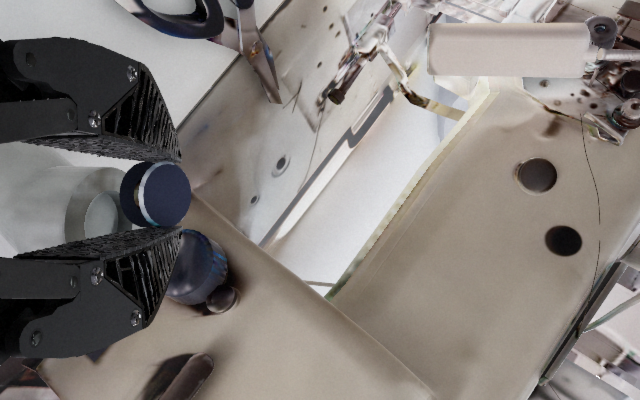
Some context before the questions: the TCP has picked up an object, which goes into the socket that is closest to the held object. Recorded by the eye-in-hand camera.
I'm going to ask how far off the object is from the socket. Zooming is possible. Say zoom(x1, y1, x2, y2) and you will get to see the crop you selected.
zoom(30, 110, 260, 340)
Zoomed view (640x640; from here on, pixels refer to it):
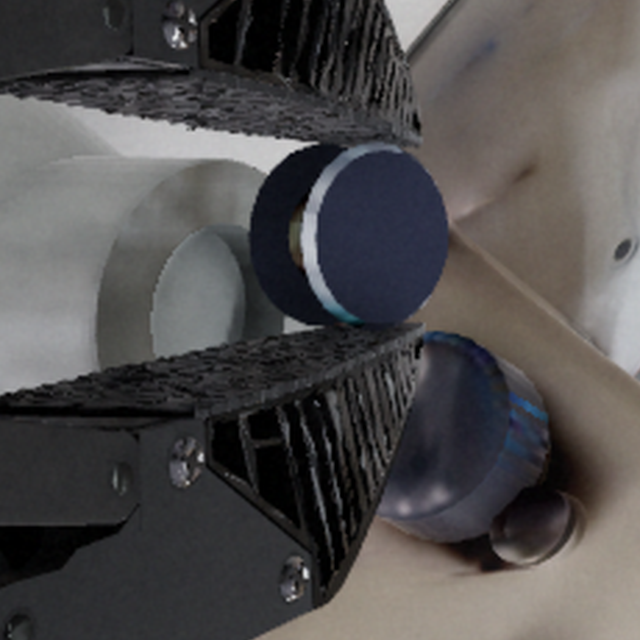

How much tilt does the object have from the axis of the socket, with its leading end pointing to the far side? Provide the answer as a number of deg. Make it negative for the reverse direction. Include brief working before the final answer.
If it were straight, the object would be seen about 51° from end-on
It's seen about 39° from end-on
Its tail end leans 51 - 39 = 12° to the near side, so its leading end points to the far side
=> +12

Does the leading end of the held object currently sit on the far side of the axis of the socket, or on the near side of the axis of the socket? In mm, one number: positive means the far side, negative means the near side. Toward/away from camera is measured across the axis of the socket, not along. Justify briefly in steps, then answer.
Leading end at [320, 234], socket at [222, 314]
Gap along the axis ≈ 18.8 mm
Pushed straight in, it lands at [215, 231]
Its miss has a component of 13.0 px to the near side
Scale that way ≈ 5.06 px/mm
Offset = 13.0 / 5.06 = 2.6 mm
=> -2.6

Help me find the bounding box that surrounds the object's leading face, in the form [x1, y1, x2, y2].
[242, 143, 390, 326]

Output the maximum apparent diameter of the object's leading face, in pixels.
183 px

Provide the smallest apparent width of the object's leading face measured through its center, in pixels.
147 px

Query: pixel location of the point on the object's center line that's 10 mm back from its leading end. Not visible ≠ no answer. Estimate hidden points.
[369, 236]

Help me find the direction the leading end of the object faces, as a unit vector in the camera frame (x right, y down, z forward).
[-0.85, -0.03, 0.52]

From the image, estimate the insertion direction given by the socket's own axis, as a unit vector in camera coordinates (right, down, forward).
[-0.94, -0.03, 0.34]

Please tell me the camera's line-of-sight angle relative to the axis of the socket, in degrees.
47°
